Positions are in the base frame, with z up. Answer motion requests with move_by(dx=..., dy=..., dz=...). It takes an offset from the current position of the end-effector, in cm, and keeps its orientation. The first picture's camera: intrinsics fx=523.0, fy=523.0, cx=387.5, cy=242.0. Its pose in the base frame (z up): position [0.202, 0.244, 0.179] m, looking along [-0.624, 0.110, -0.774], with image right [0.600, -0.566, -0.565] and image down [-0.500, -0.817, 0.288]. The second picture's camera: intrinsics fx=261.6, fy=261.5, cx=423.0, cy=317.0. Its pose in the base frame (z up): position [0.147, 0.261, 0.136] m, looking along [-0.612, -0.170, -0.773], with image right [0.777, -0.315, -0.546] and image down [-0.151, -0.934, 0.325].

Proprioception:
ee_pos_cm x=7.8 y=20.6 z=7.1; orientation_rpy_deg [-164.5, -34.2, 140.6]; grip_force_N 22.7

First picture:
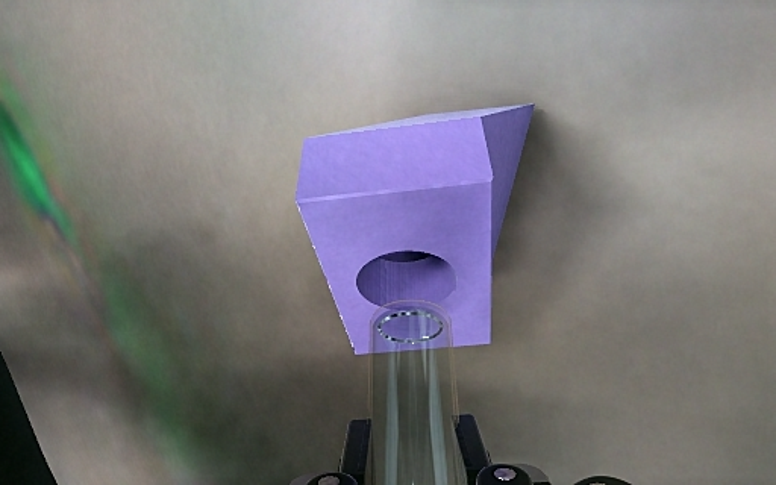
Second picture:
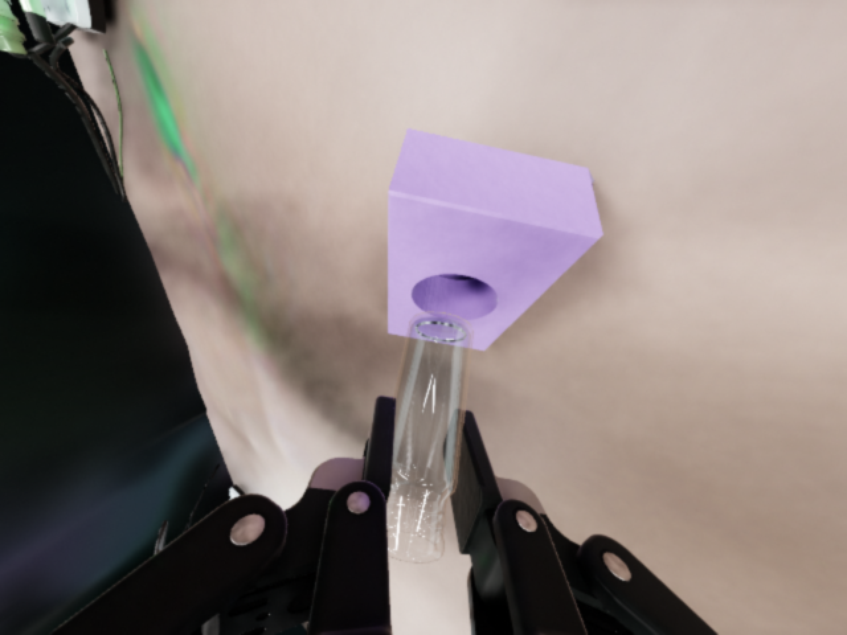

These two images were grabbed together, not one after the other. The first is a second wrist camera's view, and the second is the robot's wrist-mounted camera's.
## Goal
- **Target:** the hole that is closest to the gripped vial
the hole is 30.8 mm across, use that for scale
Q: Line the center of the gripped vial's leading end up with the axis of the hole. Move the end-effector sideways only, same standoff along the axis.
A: move_by(dx=1.3, dy=0.9, dz=0.8)
